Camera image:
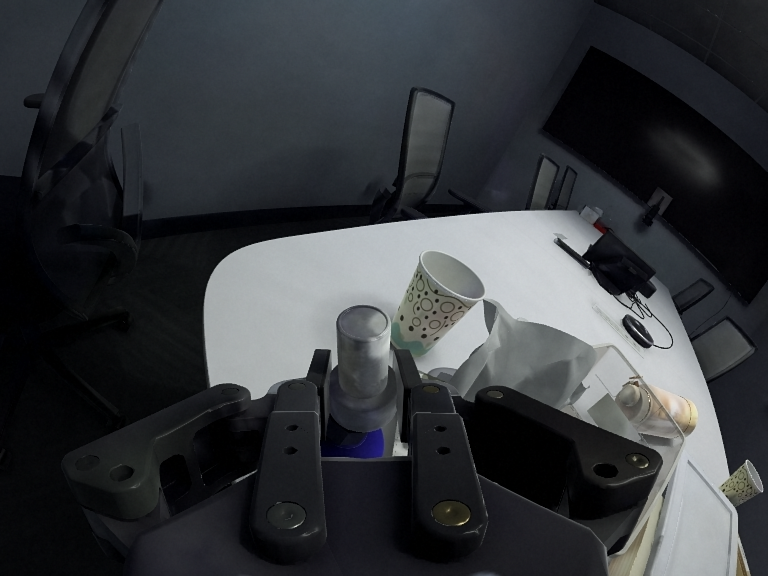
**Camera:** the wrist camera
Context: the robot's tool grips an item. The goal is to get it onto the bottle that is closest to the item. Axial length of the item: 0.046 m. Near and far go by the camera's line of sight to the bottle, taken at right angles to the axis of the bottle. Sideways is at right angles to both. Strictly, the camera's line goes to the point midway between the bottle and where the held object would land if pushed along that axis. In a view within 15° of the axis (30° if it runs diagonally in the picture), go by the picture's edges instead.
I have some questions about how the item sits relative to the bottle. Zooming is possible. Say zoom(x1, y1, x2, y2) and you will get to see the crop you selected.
zoom(290, 270, 490, 470)
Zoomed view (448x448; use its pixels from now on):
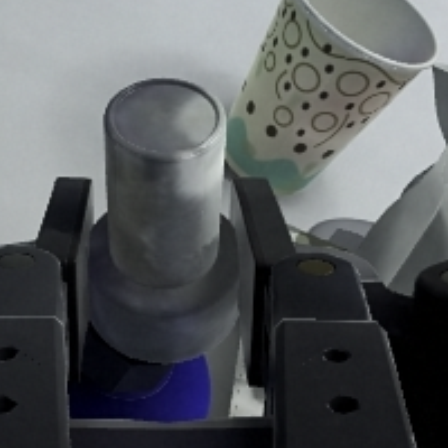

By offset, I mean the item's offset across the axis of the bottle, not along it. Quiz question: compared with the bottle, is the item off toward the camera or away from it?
Away from it

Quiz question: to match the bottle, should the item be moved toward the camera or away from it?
Toward it

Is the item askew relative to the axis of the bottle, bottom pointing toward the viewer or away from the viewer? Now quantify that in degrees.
away, 11°

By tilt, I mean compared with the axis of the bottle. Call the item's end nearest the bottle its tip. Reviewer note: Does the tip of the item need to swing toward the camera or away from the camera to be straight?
The tip needs to swing 11° toward the camera.

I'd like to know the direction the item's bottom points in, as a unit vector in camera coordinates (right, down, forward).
[-0.05, 0.81, 0.59]

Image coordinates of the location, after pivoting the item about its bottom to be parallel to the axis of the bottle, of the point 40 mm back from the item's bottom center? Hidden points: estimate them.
(263, 160)

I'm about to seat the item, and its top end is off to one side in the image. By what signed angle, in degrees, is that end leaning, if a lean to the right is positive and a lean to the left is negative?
-20°

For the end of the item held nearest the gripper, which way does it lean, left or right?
left

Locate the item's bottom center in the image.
(163, 299)

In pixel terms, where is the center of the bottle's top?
(139, 315)

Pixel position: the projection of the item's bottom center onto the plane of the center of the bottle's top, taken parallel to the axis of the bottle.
(151, 315)

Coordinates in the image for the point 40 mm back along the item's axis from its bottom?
(164, 144)

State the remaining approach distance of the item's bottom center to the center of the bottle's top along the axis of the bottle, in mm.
6.0 mm

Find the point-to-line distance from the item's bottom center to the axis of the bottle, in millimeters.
2.5 mm
